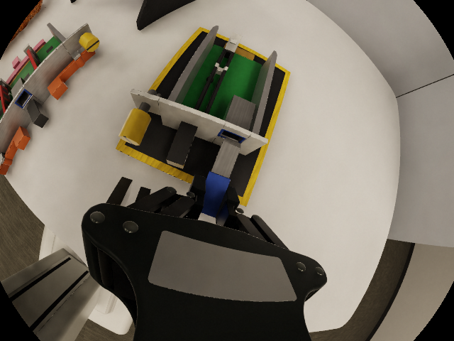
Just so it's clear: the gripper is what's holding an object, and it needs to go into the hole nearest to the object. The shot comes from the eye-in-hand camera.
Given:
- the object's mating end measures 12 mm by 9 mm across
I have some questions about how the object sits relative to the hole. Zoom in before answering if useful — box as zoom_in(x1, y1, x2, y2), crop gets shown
zoom_in(180, 110, 280, 210)
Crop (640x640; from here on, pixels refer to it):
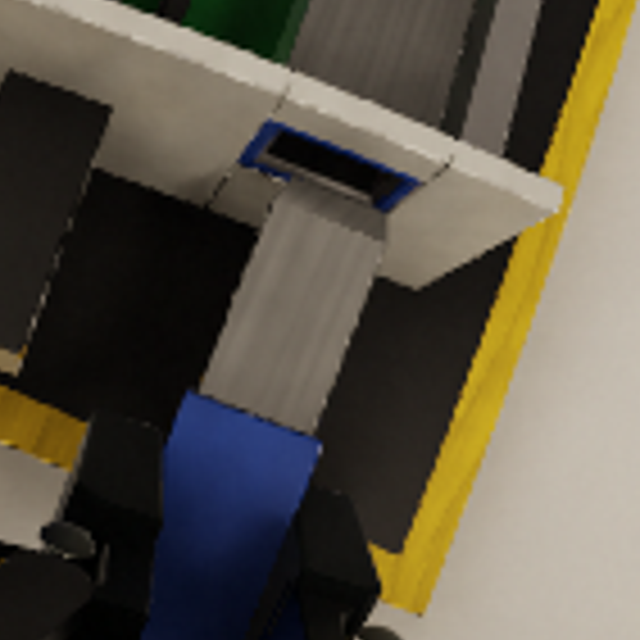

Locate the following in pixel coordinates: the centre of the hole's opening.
[326, 171]

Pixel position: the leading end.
[336, 198]

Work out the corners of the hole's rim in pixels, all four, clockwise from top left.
[279, 131], [403, 181], [369, 209], [254, 164]

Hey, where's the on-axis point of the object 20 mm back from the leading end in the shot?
[264, 384]

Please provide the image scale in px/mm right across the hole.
9.6

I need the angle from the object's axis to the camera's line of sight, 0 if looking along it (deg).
81°

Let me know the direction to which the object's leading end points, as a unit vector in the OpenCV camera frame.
[0.36, -0.93, -0.01]

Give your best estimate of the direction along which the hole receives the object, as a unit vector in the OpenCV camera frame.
[0.29, -0.94, 0.20]

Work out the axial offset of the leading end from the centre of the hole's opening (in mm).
3.7 mm

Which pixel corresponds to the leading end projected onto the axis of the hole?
[317, 203]

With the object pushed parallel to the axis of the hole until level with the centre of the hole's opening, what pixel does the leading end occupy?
[346, 166]

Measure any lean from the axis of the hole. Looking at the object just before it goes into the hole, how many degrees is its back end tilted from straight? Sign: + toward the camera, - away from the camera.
-12°

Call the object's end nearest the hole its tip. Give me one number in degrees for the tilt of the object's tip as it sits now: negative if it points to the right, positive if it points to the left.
-4°

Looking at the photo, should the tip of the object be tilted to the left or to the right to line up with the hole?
To the left.

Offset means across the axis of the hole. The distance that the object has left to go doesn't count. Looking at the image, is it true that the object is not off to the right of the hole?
No

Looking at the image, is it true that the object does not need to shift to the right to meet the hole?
Yes

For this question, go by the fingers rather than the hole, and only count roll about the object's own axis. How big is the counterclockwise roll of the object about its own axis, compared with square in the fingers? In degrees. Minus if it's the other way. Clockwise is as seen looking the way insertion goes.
8

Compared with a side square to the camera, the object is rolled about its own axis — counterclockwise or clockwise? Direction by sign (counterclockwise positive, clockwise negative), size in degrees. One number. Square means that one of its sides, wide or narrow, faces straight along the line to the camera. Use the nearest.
-3

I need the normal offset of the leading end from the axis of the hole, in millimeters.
3.4 mm

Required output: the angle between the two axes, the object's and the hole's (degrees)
13°
